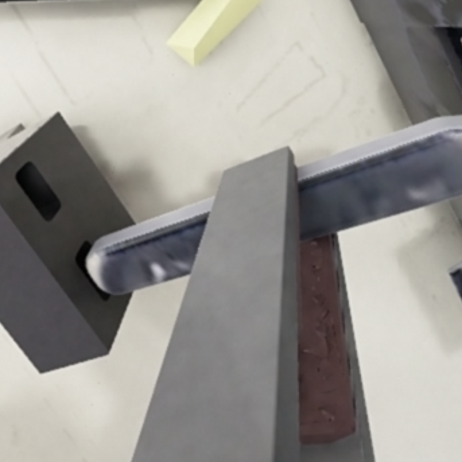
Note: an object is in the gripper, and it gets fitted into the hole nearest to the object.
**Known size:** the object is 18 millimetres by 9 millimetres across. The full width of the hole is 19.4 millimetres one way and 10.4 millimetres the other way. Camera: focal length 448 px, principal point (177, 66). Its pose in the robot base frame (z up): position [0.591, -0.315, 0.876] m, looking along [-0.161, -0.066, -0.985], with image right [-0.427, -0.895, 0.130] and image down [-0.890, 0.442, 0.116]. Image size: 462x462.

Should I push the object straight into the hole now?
Not yet. Move the object 3.2 mm to the far side. Then slide it straight in.
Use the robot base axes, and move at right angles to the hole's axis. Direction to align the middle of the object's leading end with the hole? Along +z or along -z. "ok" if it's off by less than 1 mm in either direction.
-z
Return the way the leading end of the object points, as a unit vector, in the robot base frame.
[-0.07, 0.90, -0.42]
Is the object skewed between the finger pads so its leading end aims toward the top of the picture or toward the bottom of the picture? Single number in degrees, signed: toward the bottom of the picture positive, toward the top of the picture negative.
0
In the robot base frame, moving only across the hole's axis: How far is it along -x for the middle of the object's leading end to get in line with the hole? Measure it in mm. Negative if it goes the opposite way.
1.6
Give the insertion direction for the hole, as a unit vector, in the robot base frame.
[-0.10, 0.91, -0.40]
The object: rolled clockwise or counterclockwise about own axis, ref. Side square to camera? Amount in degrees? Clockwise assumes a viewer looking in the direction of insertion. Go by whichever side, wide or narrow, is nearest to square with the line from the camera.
Counterclockwise, 33°
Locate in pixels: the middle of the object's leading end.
(96, 270)
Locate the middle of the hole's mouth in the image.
(96, 270)
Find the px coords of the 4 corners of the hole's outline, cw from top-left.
(86, 237), (116, 280), (106, 304), (73, 259)
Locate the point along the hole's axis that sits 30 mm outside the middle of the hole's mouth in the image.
(168, 243)
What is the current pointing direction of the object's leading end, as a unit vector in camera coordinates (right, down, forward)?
[-0.83, 0.41, 0.37]
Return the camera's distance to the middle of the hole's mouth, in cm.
16.8 cm
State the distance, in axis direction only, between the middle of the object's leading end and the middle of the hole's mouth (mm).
2.6 mm
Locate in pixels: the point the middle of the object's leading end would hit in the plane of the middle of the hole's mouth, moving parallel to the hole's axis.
(90, 272)
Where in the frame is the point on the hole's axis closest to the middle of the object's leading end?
(101, 268)
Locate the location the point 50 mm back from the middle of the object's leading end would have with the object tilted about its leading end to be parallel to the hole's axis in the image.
(227, 221)
